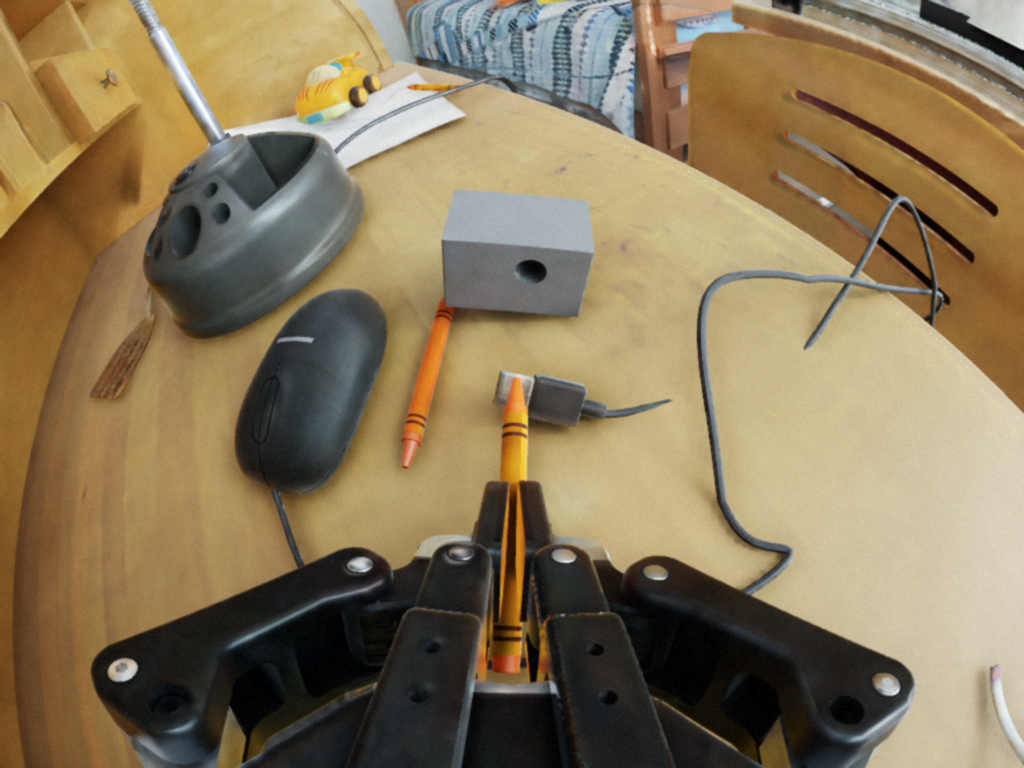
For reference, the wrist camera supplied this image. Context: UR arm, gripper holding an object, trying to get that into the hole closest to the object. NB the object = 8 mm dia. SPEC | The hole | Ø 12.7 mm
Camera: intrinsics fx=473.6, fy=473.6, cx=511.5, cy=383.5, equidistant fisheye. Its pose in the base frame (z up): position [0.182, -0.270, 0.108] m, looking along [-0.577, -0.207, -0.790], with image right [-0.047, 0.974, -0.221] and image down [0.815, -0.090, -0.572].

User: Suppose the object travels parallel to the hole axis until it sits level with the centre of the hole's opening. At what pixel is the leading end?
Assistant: [521, 275]
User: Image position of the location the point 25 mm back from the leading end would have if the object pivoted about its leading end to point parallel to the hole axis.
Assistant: [513, 445]
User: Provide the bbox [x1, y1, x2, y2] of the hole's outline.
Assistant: [514, 259, 546, 284]
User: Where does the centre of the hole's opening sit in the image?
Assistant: [530, 272]
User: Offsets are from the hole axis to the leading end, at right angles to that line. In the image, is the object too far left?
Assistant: Yes
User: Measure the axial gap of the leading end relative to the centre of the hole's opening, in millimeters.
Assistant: 50.6
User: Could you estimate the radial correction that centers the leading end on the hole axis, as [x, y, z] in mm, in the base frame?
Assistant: [0.0, 3.7, 1.0]
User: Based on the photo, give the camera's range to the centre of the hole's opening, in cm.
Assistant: 18.9 cm
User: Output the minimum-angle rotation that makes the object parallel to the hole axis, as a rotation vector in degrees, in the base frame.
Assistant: [0, -7, 1]
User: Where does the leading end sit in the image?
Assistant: [516, 378]
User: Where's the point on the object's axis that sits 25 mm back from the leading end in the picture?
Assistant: [514, 449]
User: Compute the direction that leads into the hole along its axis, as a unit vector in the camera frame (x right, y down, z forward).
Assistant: [0.05, -0.82, 0.58]
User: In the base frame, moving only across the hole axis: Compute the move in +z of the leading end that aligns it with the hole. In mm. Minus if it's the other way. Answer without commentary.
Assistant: 1.0
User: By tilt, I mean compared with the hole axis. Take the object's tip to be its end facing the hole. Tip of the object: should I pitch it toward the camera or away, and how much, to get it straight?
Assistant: Away, 6.7°
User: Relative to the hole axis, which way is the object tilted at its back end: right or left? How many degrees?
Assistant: 0.7° right
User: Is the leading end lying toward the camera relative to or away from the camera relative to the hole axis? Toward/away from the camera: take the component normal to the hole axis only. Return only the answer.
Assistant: Away
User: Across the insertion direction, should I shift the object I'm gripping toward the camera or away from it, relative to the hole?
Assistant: I should shift it toward the camera.
